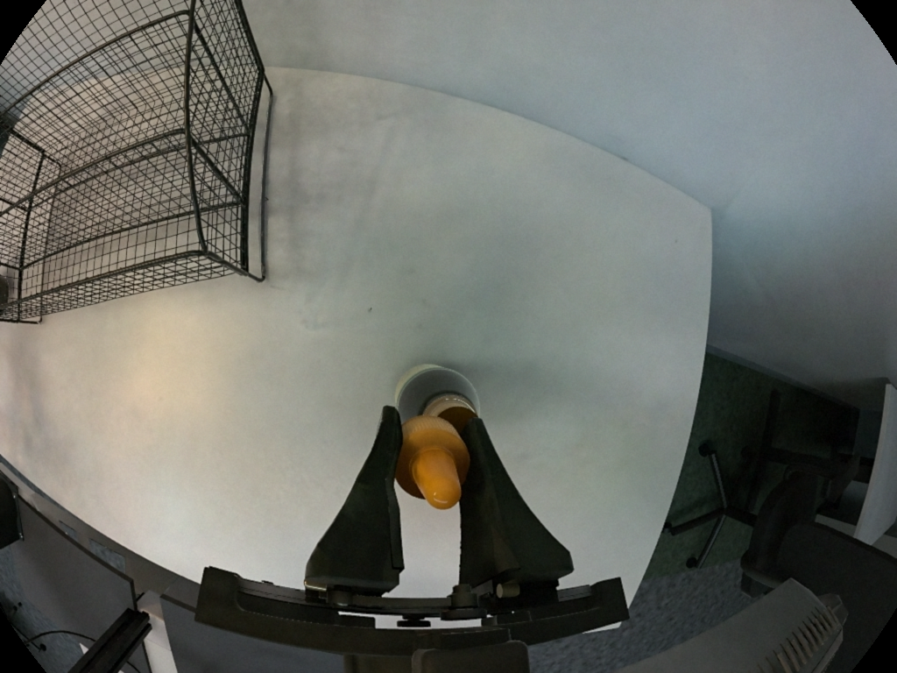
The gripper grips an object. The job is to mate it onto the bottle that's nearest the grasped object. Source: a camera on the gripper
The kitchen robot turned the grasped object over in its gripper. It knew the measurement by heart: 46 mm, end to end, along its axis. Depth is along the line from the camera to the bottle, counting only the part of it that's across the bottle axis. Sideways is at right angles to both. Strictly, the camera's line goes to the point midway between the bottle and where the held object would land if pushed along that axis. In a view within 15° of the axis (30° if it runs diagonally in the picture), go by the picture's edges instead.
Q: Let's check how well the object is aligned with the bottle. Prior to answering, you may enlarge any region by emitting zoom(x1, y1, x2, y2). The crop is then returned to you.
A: zoom(300, 350, 530, 580)
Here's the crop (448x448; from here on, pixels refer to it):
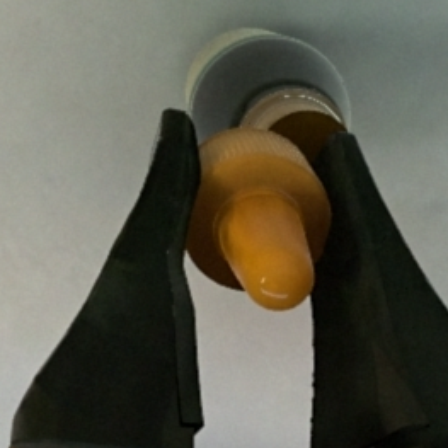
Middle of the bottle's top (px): (306, 159)
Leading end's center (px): (244, 193)
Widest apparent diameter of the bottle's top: 101 px
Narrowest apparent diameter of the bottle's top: 95 px
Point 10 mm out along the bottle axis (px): (314, 168)
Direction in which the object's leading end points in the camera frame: [-0.20, -0.04, 0.98]
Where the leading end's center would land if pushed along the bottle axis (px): (237, 173)

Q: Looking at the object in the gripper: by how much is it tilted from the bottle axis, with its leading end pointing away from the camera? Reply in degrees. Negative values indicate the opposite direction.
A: -5.4
